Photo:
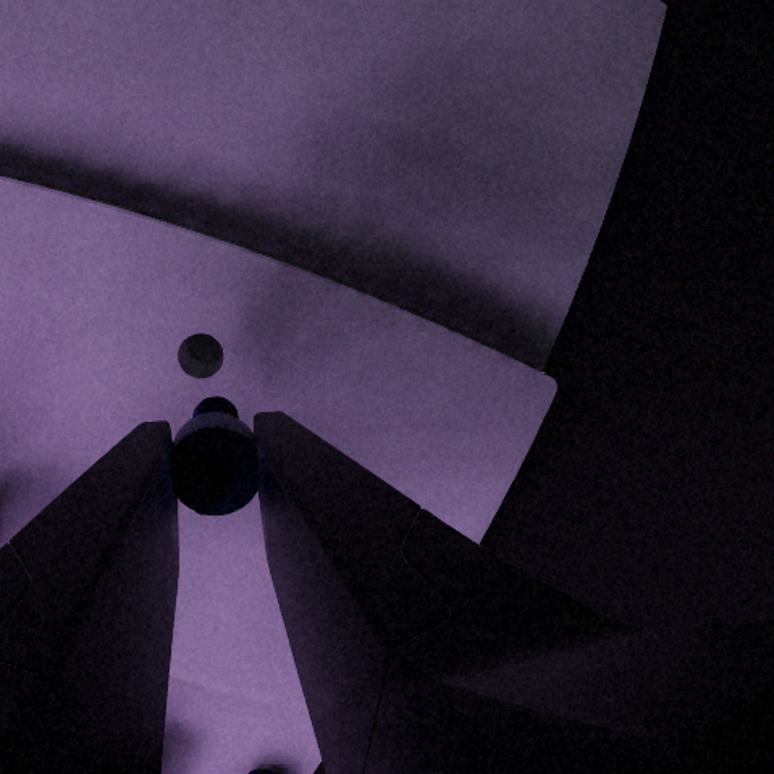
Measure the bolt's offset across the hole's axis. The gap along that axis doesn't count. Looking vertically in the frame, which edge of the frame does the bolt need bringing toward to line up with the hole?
The top edge

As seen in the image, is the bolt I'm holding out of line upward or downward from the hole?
downward

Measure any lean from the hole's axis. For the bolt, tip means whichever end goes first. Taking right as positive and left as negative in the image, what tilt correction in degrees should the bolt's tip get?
3°

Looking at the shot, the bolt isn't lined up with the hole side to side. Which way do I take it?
Left

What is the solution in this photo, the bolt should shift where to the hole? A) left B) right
A

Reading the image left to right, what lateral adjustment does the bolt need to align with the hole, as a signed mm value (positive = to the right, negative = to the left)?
-3.7 mm

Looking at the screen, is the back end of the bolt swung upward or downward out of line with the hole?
upward
